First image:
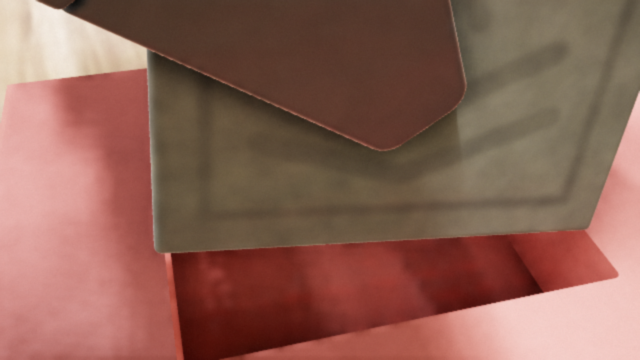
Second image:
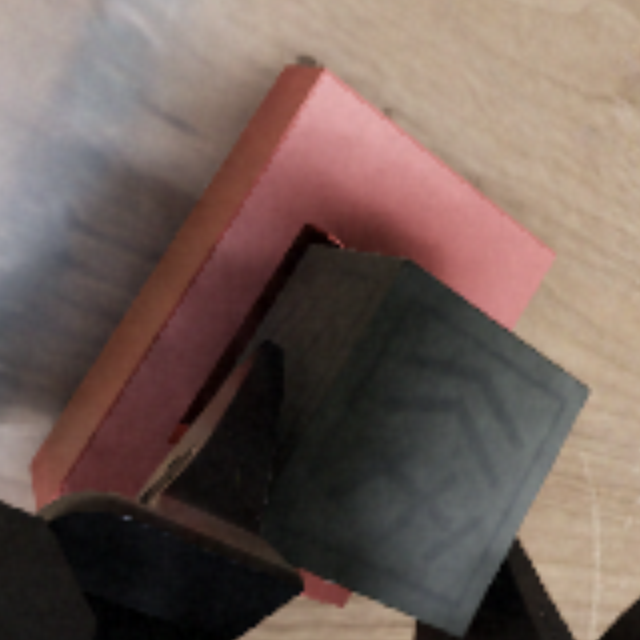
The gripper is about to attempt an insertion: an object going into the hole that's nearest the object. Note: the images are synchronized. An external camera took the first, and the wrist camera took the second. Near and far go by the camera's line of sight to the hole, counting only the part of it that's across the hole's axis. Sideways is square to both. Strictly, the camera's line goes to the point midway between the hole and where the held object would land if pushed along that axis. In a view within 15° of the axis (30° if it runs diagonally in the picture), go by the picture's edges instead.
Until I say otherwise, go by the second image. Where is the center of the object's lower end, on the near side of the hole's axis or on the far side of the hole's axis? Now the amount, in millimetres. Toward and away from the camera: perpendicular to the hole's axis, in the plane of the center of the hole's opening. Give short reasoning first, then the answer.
The second image: leading end at (335, 395), hole at (330, 377)
The first image: leading end at (339, 141), hole at (352, 181)
Let g be the gap along the axis, d the offset away from the second image's camera, and s the offset downward in the second image
s ≈ 2.3 mm
In the second image it looks 3.9 mm out along the axis: 0.53 g + 0.85 d - 0.01 s = 3.9
In the first image it looks 6.0 mm out along the axis: 0.76 g - 0.64 d - 0.05 s = 6.0
Solving: g = 7.8 mm, d = -0.3 mm
=> Near side, 0.3 mm
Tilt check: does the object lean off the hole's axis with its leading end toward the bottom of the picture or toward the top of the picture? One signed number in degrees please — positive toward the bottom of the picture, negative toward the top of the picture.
5
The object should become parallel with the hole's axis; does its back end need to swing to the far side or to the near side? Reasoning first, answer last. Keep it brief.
If it were straight, the object would be seen about 33° from end-on
It's seen about 25° from end-on
Its back end leans 33 - 25 = 8° to the near side, so its leading end points to the far side
=> Far side
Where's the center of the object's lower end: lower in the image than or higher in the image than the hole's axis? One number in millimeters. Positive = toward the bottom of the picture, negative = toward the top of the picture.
2.3
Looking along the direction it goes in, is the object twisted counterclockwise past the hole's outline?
No.
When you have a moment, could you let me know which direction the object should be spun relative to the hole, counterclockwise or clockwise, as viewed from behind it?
Counterclockwise
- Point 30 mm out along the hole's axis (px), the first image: (361, 7)
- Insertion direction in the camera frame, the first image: [-0.01, 0.77, 0.64]
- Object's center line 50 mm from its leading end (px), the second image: (431, 454)
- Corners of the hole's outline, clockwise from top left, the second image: (306, 220), (467, 323), (351, 514), (166, 442)
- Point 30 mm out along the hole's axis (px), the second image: (383, 426)
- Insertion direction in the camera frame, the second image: [-0.51, -0.25, 0.82]
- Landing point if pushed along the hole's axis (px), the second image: (323, 384)
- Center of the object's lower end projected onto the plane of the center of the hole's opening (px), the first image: (337, 180)
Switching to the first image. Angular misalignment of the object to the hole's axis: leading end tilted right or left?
Left
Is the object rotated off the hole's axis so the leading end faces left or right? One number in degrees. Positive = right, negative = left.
-4
